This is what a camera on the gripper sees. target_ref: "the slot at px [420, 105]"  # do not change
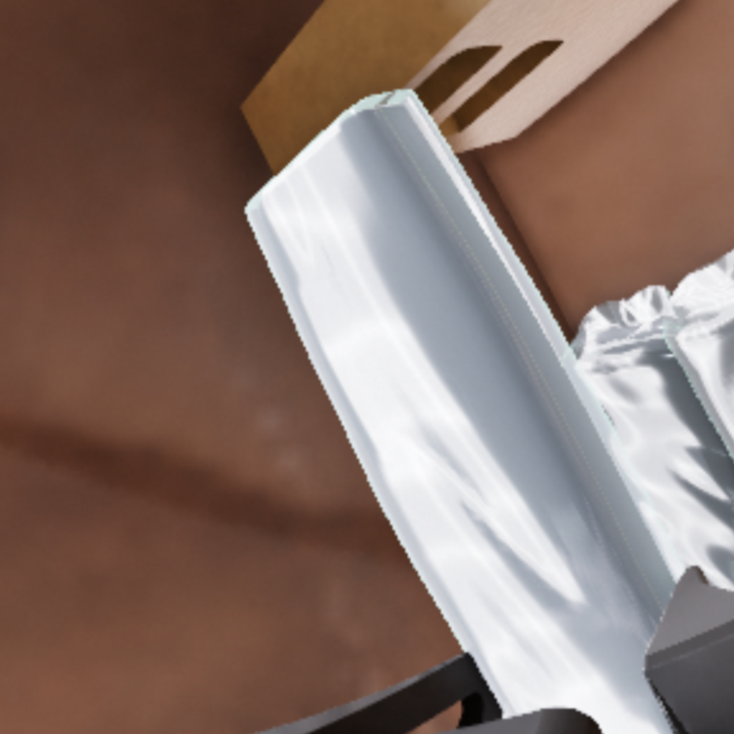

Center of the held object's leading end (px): (321, 153)
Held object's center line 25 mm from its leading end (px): (372, 243)
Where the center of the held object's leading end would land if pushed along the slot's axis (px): (311, 134)
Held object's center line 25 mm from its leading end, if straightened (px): (370, 244)

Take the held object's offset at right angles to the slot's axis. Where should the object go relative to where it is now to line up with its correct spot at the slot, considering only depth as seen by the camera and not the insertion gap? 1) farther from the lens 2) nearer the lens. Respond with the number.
1

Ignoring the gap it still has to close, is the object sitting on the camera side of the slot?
Yes

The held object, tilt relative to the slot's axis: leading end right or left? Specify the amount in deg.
1° left

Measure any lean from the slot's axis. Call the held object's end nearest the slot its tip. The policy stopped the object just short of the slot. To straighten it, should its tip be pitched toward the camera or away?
Its tip should be pitched away from the camera.

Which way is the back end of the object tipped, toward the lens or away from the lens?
Away from the lens

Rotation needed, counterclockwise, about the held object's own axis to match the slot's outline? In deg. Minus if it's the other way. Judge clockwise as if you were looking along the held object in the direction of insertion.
5

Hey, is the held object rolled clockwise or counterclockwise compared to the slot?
Clockwise
